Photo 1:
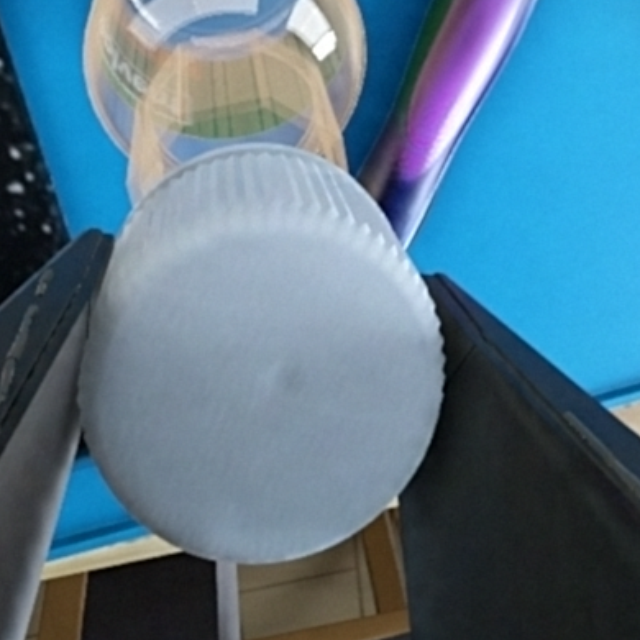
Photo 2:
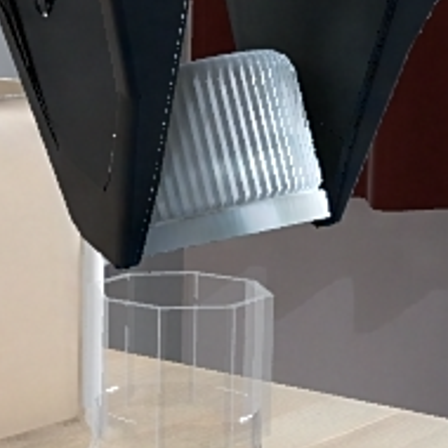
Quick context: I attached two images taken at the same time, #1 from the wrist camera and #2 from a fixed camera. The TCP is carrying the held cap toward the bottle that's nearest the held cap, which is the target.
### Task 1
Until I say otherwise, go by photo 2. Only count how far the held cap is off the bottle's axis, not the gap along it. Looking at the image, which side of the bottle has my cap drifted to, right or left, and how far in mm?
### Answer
Right, 5.0 mm

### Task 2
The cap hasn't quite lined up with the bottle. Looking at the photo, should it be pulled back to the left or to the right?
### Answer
It should be pulled back to the left.

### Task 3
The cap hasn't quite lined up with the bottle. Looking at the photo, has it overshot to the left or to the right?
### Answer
It has overshot to the right.

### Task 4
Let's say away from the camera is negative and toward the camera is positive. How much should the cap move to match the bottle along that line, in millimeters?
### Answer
-3.6 mm

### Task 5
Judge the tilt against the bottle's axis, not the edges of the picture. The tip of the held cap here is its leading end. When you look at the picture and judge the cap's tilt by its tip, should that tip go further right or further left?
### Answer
The tip should go further left.

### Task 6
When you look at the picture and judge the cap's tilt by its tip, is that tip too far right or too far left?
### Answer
The tip is too far right.

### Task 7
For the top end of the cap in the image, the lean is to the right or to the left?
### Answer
left

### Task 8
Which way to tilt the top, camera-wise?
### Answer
Toward the camera.
